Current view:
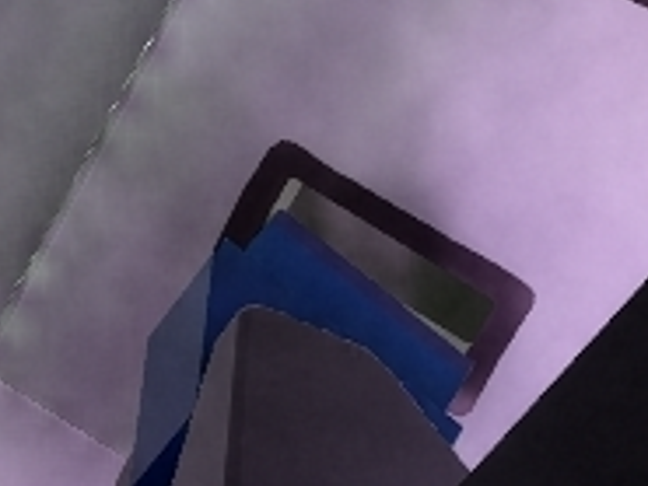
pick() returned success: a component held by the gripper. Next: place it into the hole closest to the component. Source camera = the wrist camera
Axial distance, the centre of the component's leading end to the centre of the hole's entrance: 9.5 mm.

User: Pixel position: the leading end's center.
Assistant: (354, 313)
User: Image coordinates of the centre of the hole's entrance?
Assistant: (370, 277)
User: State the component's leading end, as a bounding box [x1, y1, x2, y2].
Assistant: [236, 207, 475, 416]
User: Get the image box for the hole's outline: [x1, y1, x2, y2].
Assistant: [244, 174, 498, 378]
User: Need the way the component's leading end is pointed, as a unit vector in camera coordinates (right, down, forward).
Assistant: [0.30, -0.43, 0.85]
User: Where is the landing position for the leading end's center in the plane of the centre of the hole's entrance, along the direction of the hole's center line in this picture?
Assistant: (378, 286)
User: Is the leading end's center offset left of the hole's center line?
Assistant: no
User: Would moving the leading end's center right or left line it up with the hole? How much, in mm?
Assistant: left, 1 mm
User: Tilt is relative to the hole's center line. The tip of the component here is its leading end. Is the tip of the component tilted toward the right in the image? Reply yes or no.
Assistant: yes
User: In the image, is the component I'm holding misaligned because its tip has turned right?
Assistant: Yes
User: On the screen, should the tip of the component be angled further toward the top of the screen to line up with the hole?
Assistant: No
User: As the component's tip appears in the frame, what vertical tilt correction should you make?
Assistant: Tip tilted down
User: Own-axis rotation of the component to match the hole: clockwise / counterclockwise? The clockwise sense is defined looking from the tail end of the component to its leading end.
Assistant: counterclockwise
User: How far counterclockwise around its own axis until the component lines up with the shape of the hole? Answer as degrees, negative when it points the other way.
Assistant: 8.7
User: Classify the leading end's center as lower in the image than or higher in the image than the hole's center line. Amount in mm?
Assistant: lower, 1 mm
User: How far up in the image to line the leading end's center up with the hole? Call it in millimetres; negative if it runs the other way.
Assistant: 1
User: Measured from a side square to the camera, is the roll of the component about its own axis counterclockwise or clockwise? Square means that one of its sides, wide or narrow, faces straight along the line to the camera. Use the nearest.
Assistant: clockwise
